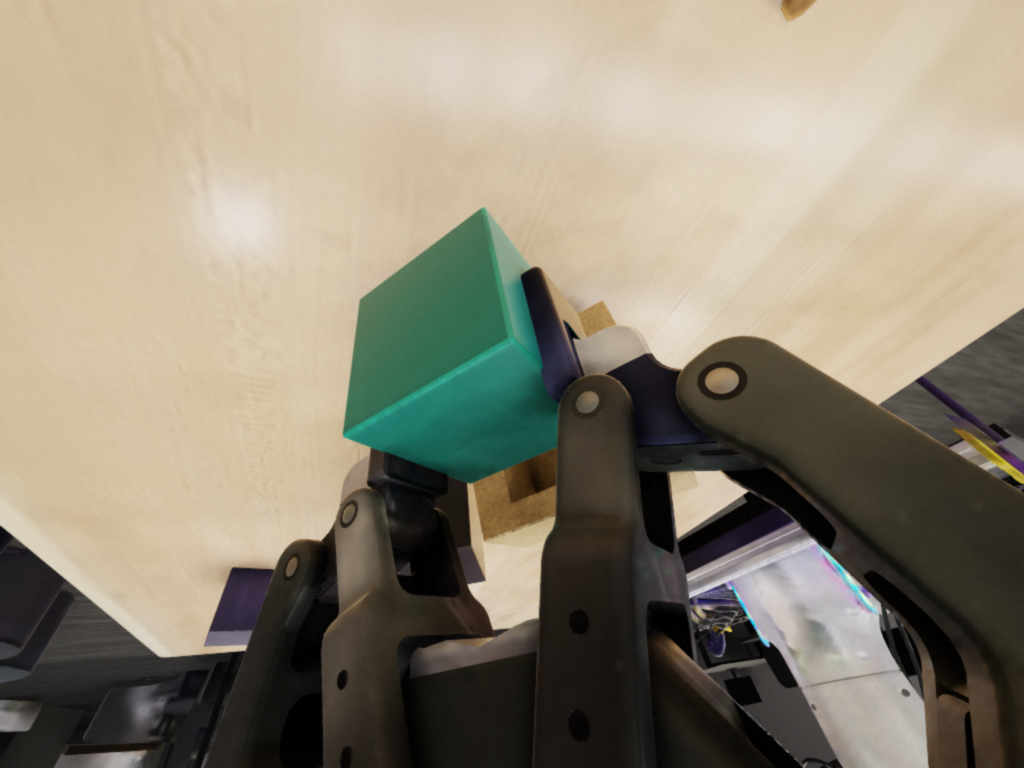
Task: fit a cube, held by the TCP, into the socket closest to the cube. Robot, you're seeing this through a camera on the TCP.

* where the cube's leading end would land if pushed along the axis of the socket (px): [553, 422]
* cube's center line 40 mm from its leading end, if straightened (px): [441, 328]
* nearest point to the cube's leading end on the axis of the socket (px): [514, 392]
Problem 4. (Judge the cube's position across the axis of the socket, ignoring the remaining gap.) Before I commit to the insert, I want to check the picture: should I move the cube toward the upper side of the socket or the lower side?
Move it toward the upper side in the picture.
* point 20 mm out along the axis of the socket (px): [526, 402]
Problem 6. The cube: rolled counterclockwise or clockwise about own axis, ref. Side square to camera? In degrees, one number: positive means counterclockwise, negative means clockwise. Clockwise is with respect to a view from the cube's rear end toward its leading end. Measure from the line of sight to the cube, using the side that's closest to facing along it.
-32.3
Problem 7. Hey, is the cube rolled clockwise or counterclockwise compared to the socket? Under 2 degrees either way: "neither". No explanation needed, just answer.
clockwise
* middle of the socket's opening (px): [549, 421]
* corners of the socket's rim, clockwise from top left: [485, 396], [584, 346], [632, 454], [511, 503]
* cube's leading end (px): [519, 393]
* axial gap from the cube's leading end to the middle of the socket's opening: 29 mm
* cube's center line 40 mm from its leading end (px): [431, 324]
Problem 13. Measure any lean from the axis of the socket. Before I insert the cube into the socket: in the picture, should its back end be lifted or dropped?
Dropped
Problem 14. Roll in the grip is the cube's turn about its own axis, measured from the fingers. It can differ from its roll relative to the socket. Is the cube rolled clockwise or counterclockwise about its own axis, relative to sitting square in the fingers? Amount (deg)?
clockwise, 0.7 degrees
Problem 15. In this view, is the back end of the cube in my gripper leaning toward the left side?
Yes
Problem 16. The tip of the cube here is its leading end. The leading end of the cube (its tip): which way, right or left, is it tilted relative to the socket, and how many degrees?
Right, 4.9°
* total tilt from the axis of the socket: 5.9 degrees
